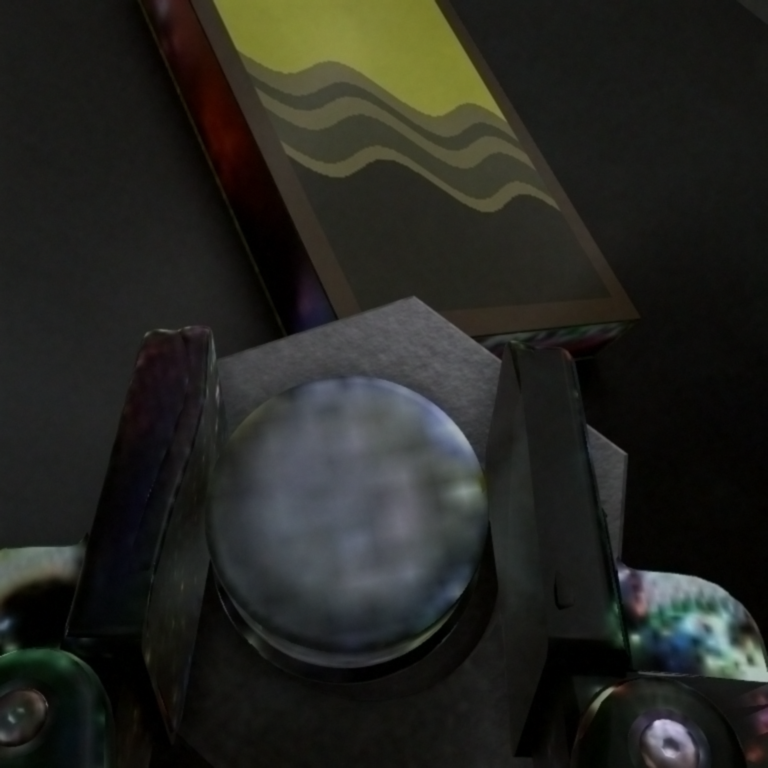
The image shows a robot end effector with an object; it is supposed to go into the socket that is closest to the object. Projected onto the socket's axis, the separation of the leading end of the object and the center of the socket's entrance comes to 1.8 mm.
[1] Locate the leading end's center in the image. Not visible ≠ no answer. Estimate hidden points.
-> (347, 545)

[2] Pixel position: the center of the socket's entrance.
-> (370, 548)

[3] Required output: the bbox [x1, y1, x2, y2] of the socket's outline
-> [227, 414, 512, 698]

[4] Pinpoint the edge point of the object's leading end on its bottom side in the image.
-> (345, 685)

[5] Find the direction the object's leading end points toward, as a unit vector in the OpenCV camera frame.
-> [-0.03, 0.39, 0.92]

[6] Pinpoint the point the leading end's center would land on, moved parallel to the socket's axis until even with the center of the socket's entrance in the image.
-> (347, 548)

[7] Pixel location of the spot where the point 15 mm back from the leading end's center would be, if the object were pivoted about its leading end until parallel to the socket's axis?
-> (346, 516)

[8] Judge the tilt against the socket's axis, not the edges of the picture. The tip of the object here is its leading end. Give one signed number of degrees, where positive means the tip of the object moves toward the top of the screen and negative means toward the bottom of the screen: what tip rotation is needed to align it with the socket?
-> 2

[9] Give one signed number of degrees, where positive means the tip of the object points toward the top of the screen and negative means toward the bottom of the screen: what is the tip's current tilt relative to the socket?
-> -2
